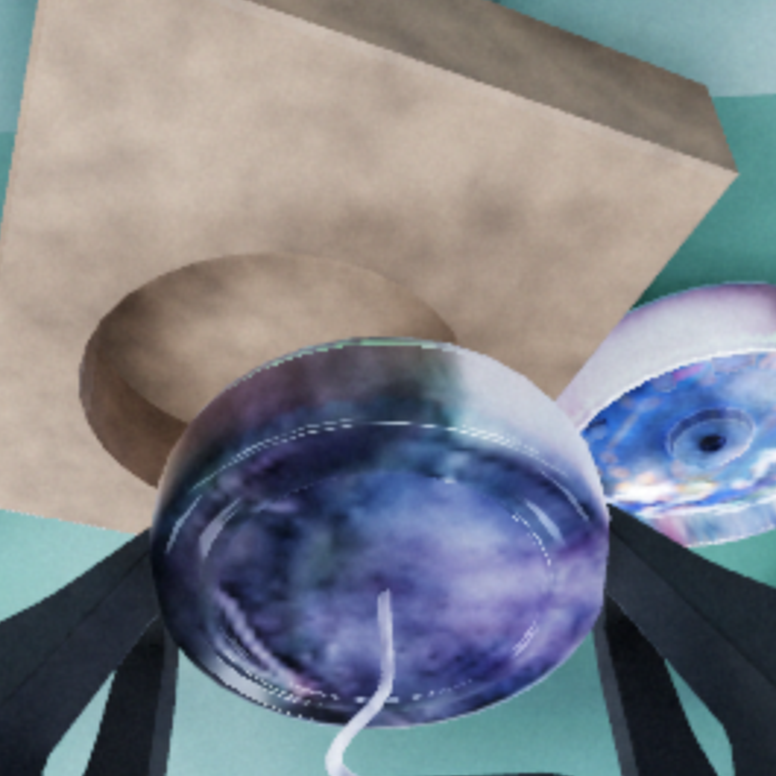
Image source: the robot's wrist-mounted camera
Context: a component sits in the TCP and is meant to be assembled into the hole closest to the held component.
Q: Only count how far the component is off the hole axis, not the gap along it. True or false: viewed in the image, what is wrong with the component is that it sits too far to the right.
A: True
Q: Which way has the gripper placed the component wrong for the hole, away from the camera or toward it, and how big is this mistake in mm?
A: Toward the camera, 11.7 mm.
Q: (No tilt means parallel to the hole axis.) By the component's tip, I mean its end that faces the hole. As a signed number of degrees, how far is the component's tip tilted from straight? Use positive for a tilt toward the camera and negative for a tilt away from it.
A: -11°
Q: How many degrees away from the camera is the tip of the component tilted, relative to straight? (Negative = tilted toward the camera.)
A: 11°
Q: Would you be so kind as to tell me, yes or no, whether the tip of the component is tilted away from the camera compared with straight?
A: Yes
